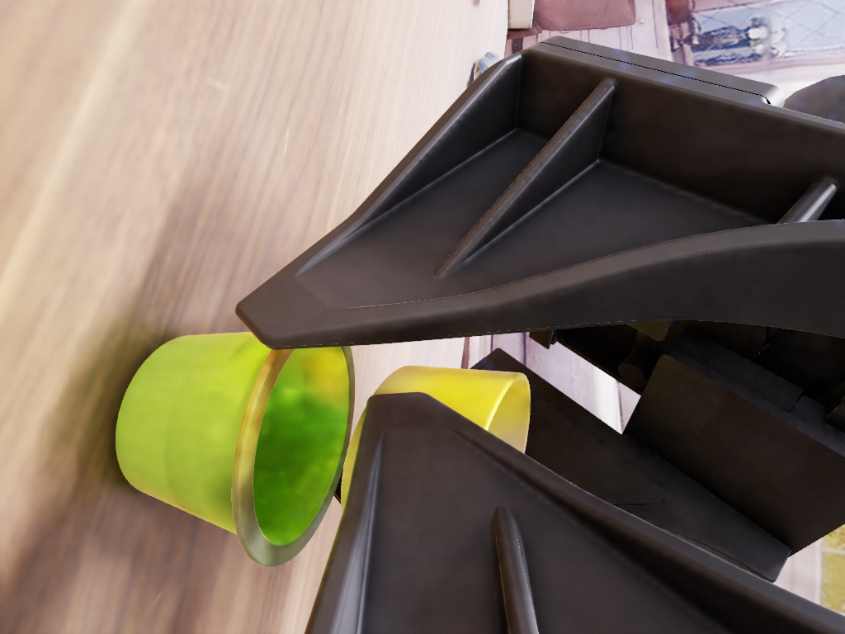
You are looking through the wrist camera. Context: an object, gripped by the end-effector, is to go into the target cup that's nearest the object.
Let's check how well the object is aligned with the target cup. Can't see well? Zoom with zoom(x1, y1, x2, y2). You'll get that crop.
zoom(140, 224, 550, 634)
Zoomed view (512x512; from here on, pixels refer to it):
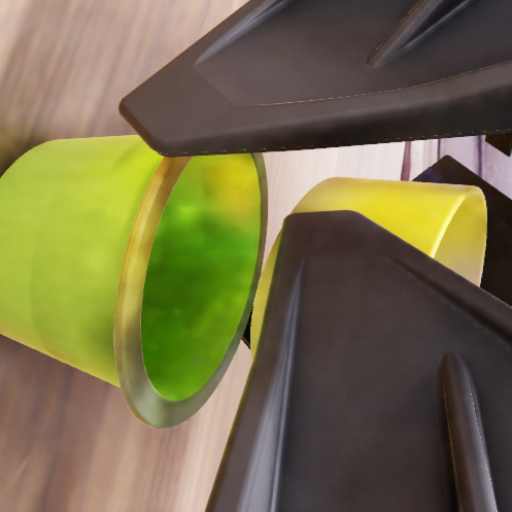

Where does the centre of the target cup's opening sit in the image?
[214, 262]

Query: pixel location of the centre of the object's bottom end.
[313, 279]

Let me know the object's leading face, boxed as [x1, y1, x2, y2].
[248, 175, 360, 390]

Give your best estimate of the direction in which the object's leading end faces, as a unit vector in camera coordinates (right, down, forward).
[-0.89, -0.19, 0.42]

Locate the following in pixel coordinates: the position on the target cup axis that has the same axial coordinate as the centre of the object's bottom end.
[297, 276]

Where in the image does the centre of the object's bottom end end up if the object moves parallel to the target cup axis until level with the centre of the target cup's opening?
[237, 267]

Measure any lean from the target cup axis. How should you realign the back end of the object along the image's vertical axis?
Tilt it up

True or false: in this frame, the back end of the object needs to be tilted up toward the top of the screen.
True

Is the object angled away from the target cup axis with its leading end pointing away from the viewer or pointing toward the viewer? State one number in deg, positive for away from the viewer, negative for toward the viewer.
11

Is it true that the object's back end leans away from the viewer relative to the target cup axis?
No

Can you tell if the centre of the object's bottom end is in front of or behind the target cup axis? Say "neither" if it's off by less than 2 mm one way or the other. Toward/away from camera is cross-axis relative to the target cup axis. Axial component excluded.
Behind

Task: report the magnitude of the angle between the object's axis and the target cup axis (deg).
14°
